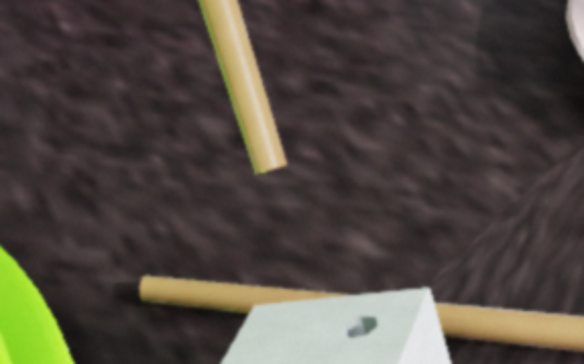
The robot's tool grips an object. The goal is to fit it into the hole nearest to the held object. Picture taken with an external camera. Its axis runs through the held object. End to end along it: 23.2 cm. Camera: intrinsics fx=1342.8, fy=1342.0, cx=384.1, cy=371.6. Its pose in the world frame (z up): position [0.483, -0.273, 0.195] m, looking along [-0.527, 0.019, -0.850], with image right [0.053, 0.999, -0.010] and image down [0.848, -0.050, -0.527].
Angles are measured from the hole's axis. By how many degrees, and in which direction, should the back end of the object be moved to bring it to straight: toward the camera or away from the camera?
24°, toward the camera
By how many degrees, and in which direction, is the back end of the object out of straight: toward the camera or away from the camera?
24°, away from the camera
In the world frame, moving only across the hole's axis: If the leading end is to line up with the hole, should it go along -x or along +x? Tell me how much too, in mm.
3 mm +x
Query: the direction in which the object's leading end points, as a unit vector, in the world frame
[0.75, 0.25, -0.62]
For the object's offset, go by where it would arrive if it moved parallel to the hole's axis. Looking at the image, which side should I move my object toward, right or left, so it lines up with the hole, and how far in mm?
Right, 5 mm
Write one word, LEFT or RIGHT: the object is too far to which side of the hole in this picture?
LEFT
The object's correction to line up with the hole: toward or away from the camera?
Toward
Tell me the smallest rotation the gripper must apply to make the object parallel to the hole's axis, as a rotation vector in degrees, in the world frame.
[-5, 23, 4]
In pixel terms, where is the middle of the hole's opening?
[359, 326]
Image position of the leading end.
[272, 169]
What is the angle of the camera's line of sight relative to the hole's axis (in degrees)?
60
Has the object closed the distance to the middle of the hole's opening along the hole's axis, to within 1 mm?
No
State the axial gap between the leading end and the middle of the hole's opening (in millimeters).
24
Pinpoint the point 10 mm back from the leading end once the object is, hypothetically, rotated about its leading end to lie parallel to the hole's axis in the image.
[249, 100]
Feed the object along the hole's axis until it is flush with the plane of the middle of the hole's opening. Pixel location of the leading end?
[322, 320]
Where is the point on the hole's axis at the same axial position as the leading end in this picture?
[310, 172]
